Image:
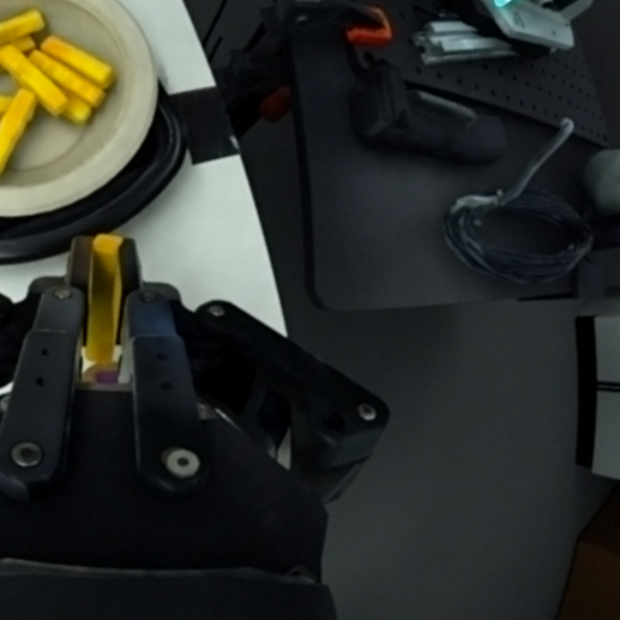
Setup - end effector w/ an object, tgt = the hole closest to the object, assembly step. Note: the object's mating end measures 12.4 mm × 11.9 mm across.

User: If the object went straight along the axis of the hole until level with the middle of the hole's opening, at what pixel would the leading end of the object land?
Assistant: (96, 388)
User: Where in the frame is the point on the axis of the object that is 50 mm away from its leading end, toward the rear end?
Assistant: (108, 248)
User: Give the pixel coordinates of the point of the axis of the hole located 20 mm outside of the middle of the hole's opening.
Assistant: (117, 349)
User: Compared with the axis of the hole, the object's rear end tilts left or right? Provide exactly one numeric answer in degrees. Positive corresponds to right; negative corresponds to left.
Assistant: -1
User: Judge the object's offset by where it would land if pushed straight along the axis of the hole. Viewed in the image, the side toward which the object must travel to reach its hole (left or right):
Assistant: Right
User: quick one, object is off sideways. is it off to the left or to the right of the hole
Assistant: to the left
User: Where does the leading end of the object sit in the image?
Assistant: (99, 356)
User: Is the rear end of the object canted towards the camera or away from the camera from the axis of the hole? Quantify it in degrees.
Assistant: 0 degrees
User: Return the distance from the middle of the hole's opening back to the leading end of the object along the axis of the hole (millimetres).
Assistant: 19 mm
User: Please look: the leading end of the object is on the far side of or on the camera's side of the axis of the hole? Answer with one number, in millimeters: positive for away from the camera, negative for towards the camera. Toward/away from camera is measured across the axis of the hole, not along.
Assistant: -5
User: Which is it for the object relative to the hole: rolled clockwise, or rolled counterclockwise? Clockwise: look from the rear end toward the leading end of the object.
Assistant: Clockwise
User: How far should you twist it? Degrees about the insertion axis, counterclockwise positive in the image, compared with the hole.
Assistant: +16
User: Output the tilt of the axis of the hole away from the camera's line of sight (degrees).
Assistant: 45 degrees
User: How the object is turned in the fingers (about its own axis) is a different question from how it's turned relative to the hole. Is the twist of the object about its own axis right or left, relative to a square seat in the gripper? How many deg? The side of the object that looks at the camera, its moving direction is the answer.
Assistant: Left, 13 degrees
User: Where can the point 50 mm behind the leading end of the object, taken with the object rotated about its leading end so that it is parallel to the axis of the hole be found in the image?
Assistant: (110, 249)
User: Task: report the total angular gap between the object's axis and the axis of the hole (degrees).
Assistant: 1 degree
